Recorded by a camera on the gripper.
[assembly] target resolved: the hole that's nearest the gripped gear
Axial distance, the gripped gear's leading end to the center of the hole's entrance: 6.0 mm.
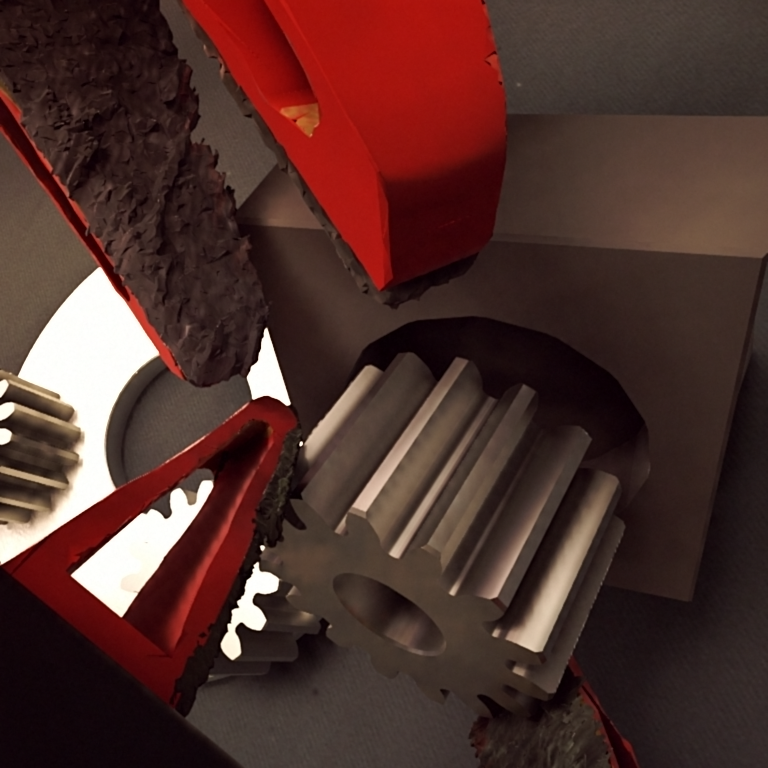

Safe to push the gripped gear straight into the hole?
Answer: No. Tilt the gripped gear's back end 10 deg right and 5 deg toward the camera, pivoting on its leading end. Then slide it straight in.
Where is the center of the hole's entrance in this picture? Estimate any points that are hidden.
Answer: (488, 438)
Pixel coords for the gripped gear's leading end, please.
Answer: (477, 466)
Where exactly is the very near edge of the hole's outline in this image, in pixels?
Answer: (526, 326)
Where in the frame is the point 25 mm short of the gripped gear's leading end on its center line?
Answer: (388, 613)
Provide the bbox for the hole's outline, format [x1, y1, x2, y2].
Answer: [345, 316, 649, 535]
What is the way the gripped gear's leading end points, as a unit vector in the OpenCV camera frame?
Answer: [0.50, -0.66, 0.56]
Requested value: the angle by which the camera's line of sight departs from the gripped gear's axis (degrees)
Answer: 57 deg
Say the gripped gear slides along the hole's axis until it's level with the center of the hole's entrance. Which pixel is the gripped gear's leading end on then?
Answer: (487, 436)
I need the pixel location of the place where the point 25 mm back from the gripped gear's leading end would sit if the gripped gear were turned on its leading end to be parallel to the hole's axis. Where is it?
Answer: (425, 623)
